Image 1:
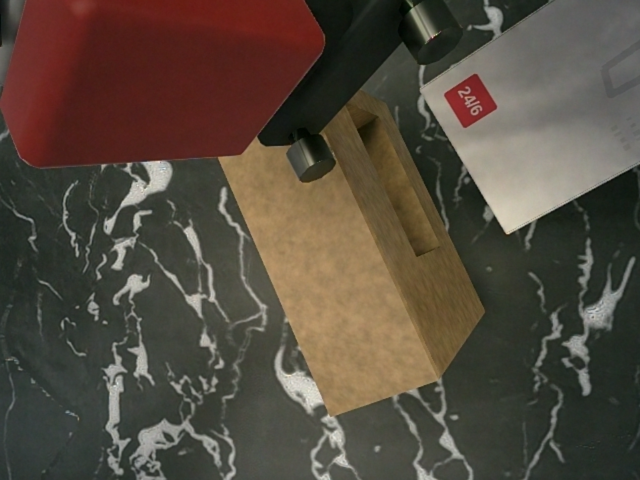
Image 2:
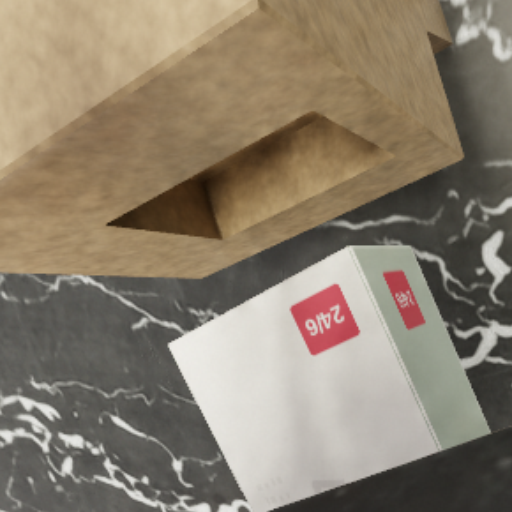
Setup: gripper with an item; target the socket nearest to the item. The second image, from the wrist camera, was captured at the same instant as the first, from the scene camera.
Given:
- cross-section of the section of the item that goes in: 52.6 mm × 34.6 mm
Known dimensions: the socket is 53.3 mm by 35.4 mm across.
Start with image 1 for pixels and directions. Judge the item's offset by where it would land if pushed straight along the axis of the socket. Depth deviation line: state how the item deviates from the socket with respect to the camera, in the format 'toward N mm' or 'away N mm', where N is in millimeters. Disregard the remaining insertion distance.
away 8.3 mm
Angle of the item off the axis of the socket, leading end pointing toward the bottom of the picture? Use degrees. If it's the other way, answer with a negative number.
4.1
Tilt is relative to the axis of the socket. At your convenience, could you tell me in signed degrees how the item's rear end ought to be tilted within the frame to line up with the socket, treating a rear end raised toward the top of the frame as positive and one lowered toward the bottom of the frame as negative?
-4.1°
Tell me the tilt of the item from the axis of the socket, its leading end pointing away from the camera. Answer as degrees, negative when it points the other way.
-5.3
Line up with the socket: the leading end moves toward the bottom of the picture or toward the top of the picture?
Up
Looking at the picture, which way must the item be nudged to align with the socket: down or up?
Up
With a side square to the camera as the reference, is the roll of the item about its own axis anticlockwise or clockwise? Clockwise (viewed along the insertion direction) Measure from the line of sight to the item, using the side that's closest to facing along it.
Clockwise
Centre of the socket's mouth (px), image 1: (395, 179)
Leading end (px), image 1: (466, 165)
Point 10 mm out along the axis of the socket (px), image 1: (422, 165)
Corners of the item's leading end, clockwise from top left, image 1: (418, 88), (434, 110), (508, 233), (506, 235)
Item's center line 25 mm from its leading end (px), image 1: (537, 123)
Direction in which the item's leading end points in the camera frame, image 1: [-0.81, 0.49, 0.32]
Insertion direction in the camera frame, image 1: [-0.81, 0.42, 0.40]
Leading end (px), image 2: (293, 292)
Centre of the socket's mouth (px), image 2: (257, 188)
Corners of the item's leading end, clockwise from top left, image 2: (165, 344), (350, 243), (410, 244), (255, 324)
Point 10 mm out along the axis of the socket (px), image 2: (273, 233)
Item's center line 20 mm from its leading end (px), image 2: (329, 368)
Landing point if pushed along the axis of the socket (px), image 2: (264, 204)
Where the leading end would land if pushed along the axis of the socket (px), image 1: (409, 194)
